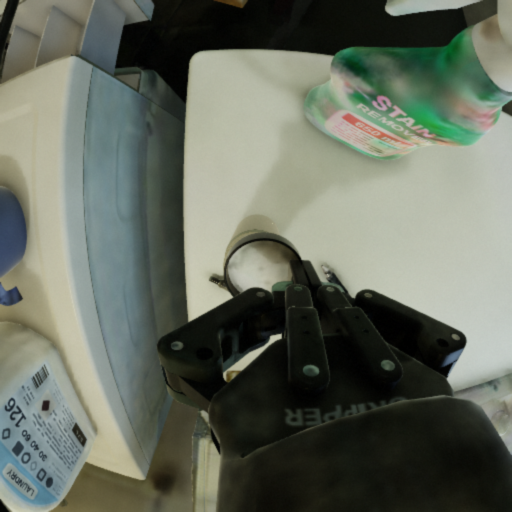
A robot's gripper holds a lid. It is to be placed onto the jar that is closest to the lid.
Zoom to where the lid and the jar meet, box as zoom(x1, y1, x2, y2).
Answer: zoom(200, 190, 340, 330)
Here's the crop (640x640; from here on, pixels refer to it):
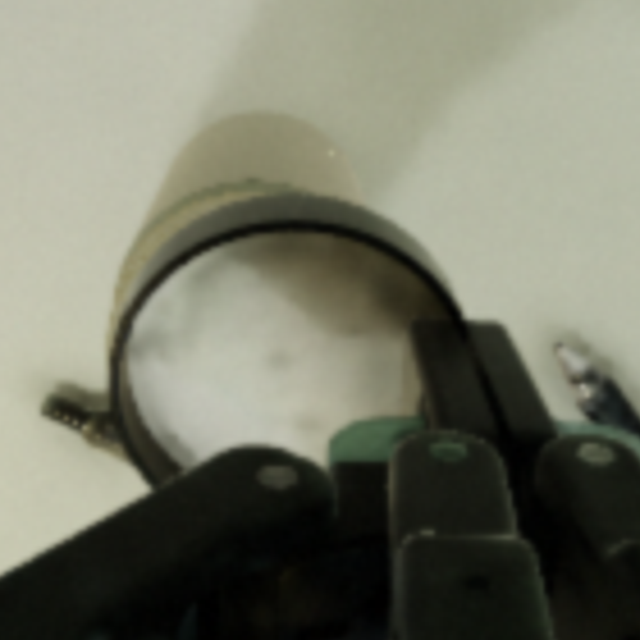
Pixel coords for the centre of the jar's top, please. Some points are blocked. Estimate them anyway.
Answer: x=250, y=360
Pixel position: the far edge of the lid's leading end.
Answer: x=289, y=504
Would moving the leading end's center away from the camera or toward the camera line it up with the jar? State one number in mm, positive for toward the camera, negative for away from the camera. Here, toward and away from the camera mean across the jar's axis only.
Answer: -2
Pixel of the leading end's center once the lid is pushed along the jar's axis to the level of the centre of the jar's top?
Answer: x=291, y=349
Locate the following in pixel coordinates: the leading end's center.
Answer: x=292, y=355
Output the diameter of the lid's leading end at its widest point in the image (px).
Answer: 347 px
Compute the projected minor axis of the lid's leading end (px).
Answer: 308 px
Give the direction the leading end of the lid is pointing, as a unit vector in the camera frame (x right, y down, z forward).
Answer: [0.00, -0.38, 0.93]
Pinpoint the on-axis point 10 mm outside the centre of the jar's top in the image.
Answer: x=249, y=384
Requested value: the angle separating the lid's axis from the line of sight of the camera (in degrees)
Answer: 25°
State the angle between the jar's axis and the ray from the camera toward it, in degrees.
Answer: 20°
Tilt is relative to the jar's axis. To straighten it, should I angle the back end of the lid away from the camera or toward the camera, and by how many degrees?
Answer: Toward the camera, 5 degrees
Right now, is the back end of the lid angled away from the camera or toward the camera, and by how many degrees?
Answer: Away from the camera, 5 degrees
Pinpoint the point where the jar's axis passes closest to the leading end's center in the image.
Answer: x=250, y=367
